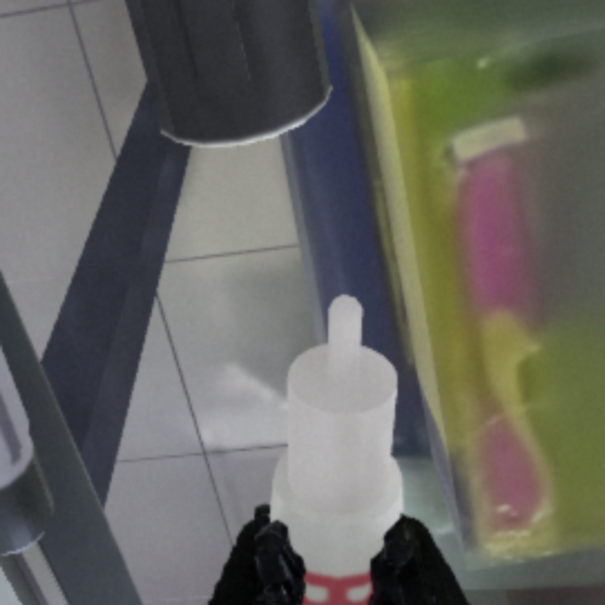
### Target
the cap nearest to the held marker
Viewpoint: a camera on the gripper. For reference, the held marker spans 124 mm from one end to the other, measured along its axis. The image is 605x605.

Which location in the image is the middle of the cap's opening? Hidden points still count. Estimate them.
x=245, y=108
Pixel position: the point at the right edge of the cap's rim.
x=318, y=92
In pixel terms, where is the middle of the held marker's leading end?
x=346, y=298
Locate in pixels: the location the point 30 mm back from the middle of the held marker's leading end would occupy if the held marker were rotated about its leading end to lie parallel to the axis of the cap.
x=398, y=587
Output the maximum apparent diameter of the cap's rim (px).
148 px
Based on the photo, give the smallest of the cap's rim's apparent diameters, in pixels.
59 px
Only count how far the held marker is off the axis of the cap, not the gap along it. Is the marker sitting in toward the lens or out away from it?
in
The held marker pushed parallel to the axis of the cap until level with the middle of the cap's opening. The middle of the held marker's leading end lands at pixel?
x=313, y=118
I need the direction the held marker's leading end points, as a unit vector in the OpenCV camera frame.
[-0.01, -0.81, -0.58]
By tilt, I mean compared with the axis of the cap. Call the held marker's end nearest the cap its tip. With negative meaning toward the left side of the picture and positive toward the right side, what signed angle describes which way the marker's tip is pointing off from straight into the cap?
+10°
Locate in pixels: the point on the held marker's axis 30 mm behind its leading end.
x=333, y=593
